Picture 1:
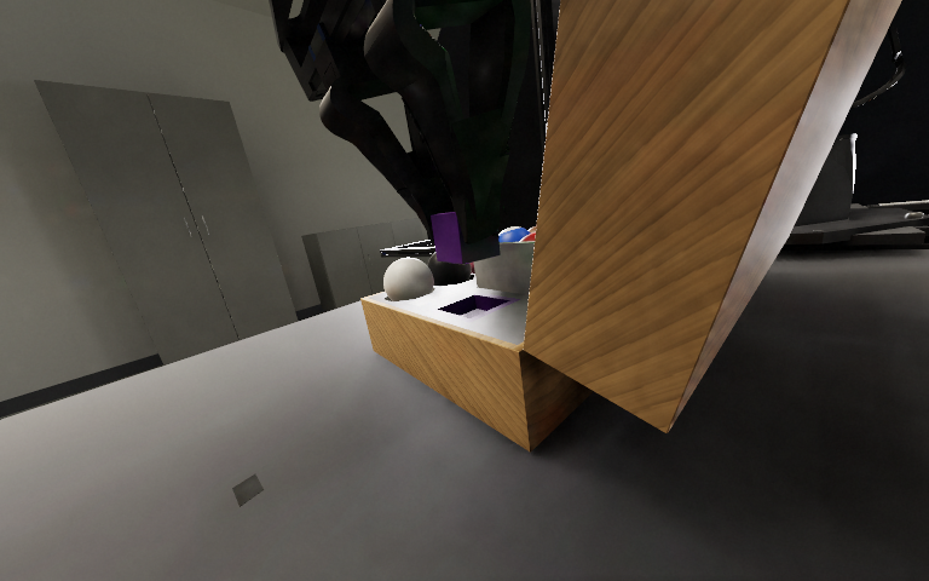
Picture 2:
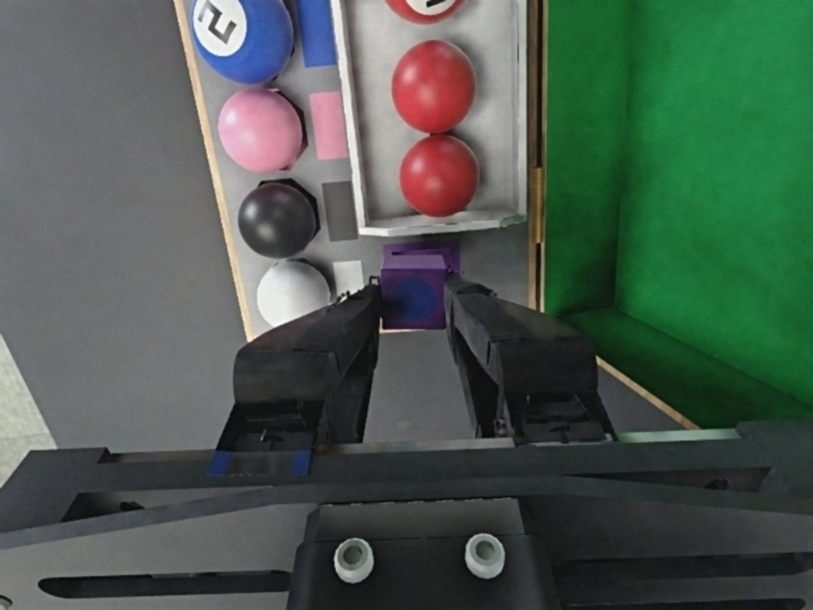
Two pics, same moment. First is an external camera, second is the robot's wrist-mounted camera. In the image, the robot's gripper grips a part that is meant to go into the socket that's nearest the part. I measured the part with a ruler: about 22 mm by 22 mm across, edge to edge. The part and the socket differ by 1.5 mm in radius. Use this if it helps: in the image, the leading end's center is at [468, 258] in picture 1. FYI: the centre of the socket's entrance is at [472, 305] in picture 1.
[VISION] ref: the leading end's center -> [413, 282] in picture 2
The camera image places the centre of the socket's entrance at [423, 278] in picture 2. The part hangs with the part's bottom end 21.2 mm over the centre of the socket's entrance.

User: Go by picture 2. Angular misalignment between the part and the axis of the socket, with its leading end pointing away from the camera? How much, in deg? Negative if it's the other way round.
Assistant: 1
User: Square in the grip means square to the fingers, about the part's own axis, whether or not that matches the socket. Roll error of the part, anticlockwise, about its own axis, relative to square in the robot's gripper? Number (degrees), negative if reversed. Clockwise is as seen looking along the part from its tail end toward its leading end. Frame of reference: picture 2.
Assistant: -2
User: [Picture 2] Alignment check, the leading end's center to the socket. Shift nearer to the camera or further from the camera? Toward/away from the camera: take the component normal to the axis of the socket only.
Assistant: Further
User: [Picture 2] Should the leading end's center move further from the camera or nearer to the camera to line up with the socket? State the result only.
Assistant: Further
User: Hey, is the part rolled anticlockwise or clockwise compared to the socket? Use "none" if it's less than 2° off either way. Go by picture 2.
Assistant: Clockwise
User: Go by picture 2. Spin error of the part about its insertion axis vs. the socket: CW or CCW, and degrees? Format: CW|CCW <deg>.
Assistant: CW 3
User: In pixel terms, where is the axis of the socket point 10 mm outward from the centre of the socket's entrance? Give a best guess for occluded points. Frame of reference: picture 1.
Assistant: [469, 284]
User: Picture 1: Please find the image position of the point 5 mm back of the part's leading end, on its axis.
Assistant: [467, 248]
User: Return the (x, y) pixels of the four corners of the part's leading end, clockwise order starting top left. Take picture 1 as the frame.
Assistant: [436, 261], [472, 253], [501, 255], [463, 264]
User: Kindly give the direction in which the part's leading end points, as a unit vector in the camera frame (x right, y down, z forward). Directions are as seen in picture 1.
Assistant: [0.12, 0.96, 0.25]
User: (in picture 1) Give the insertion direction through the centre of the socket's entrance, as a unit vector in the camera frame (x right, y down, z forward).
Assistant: [0.15, 0.96, 0.25]
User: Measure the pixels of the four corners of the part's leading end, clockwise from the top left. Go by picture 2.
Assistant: [383, 254], [442, 254], [441, 309], [385, 310]
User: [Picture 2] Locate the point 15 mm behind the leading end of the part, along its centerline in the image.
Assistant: [413, 294]
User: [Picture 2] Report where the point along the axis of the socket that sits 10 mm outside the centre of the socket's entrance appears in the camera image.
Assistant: [423, 285]
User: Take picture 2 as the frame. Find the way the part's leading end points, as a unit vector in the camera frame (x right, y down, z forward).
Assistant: [0.01, -0.31, 0.95]
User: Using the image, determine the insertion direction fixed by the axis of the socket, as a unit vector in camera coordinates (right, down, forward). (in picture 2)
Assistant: [0.03, -0.33, 0.94]
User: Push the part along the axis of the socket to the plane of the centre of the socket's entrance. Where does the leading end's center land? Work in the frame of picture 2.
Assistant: [413, 268]
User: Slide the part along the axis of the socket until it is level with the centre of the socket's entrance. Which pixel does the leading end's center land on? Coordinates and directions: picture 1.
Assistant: [474, 301]
